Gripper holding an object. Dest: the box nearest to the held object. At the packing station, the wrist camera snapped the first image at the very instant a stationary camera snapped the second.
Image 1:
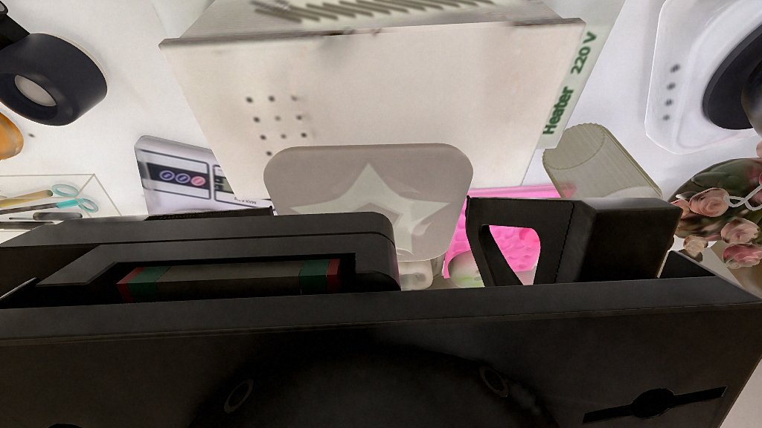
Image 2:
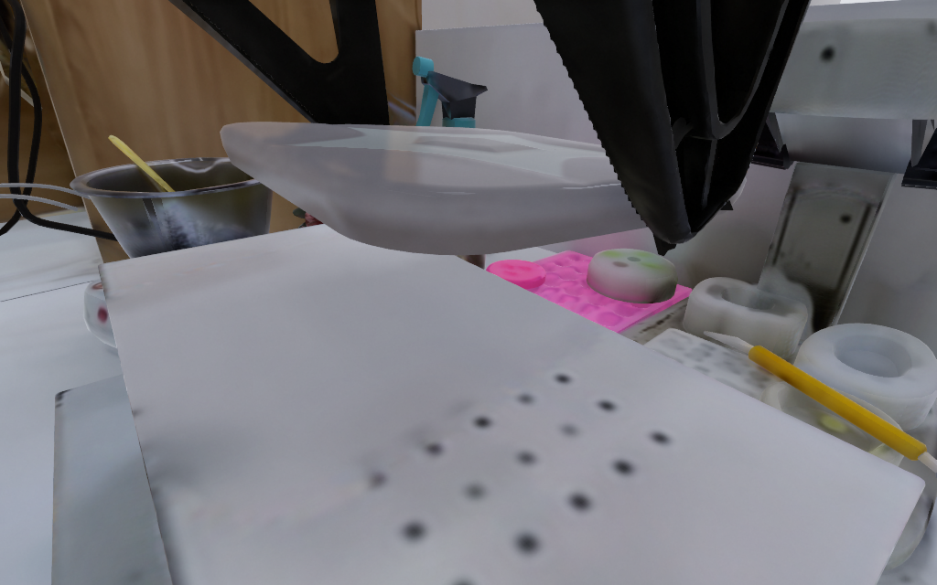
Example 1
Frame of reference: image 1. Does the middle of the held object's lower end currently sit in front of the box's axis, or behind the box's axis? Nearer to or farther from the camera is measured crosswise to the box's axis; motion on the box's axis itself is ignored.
behind

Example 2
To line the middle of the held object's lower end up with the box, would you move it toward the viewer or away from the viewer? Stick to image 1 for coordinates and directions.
toward

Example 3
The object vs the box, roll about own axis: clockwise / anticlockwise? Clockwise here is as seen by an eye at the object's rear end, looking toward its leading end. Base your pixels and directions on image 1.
clockwise

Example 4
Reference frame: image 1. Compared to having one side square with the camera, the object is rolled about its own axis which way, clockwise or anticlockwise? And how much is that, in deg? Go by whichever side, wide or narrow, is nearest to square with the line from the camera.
1° anticlockwise

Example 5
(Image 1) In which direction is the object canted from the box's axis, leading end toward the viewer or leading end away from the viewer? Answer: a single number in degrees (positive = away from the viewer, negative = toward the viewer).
-4
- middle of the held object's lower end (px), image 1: (370, 208)
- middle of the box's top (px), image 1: (376, 130)
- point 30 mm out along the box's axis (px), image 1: (379, 174)
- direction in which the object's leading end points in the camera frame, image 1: [-0.04, -0.80, 0.60]
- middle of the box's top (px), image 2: (373, 335)
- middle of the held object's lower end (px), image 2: (469, 179)
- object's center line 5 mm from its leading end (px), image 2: (471, 153)
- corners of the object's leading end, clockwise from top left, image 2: (214, 154), (491, 151), (759, 208), (395, 273)
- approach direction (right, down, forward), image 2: [-0.02, 0.90, 0.43]
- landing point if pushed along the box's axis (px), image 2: (466, 314)
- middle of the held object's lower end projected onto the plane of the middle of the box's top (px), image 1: (369, 165)

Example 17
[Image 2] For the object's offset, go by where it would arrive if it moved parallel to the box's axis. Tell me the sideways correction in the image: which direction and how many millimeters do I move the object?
Left, 19.6 mm

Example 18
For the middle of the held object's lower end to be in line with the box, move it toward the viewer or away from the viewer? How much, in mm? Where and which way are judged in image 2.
7.3 mm toward
